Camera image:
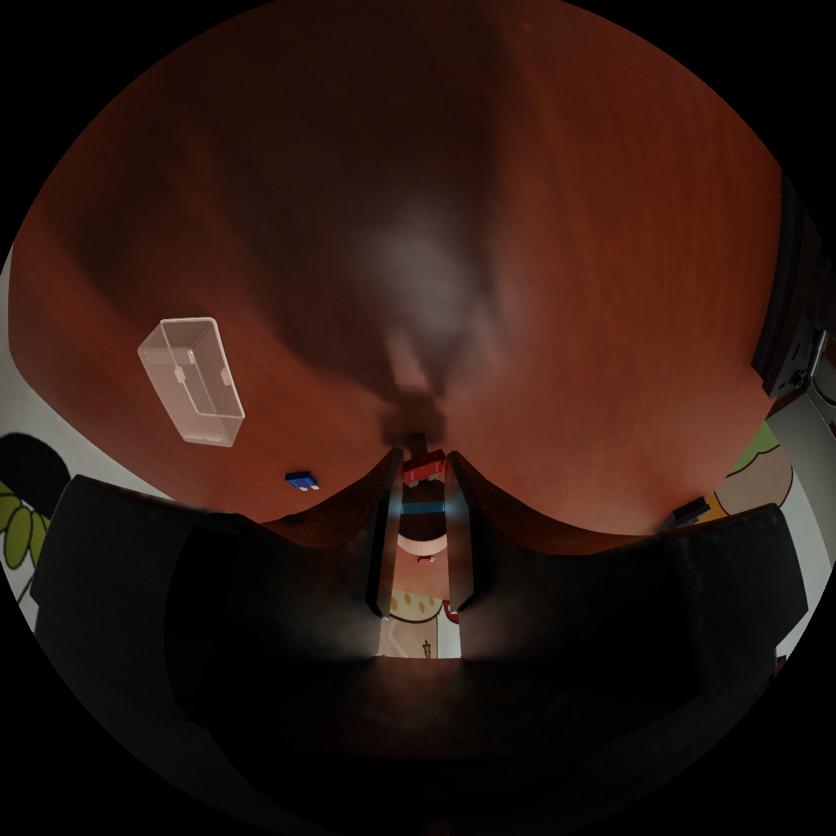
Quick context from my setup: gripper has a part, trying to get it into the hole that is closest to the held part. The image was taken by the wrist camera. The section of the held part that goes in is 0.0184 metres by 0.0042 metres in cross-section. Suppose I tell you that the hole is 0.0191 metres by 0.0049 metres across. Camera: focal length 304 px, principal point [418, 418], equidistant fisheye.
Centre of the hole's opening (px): [422, 507]
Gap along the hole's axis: 0.3 mm
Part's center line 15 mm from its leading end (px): [423, 465]

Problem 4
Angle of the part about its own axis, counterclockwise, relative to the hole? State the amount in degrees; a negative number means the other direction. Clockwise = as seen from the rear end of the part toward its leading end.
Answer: 20
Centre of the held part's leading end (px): [423, 482]
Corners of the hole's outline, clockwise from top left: [401, 503], [443, 501], [444, 511], [401, 513]
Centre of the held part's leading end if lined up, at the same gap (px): [422, 507]

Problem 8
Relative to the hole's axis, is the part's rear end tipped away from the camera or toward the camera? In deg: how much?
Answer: Toward, 1°

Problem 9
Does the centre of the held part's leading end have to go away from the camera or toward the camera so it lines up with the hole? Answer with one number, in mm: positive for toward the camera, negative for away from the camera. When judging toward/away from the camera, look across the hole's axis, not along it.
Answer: 12.8

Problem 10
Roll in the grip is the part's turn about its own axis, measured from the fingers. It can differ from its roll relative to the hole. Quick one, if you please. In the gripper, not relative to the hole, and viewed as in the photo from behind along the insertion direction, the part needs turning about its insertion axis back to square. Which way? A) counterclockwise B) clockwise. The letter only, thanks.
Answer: B

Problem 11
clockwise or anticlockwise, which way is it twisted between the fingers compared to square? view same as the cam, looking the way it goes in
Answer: anticlockwise
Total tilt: 1°
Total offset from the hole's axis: 12.9 mm
